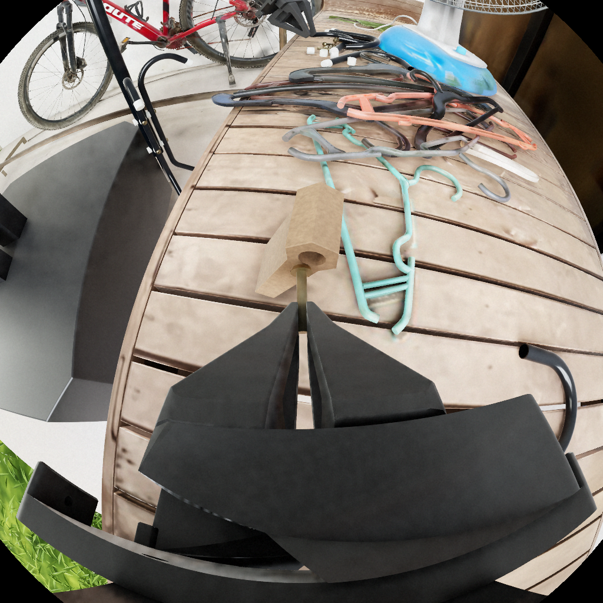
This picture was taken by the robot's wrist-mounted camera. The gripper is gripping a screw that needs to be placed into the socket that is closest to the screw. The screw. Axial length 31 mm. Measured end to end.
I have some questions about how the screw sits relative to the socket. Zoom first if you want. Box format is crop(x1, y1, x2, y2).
crop(260, 240, 370, 350)
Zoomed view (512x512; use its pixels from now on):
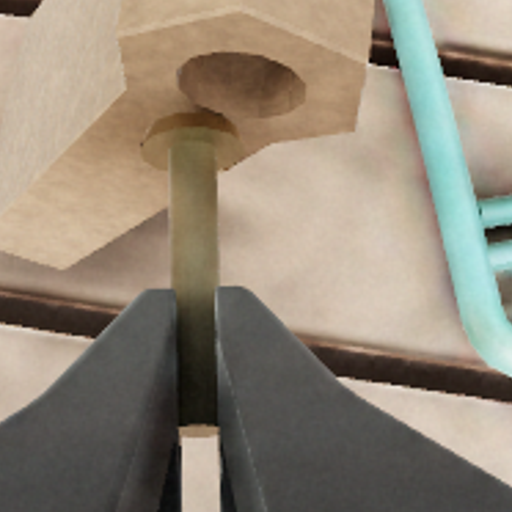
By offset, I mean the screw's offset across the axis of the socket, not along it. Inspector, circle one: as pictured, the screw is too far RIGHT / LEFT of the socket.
Left
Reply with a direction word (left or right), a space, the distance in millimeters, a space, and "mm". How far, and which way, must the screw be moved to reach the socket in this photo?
right 4.1 mm
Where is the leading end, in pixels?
(191, 124)
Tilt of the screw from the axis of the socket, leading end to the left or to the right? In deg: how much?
left, 9 degrees
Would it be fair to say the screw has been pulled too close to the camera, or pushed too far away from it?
pushed
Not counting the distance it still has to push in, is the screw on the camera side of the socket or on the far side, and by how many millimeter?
On the far side, 8.1 mm.
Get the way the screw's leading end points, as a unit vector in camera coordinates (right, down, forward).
[-0.02, -0.93, 0.36]
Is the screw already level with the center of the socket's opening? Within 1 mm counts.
yes
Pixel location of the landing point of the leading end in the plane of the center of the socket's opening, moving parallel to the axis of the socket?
(192, 118)
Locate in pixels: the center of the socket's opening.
(241, 86)
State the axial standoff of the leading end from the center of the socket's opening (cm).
0.07 cm
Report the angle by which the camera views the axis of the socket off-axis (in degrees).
61 degrees
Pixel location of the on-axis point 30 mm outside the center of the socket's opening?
(195, 396)
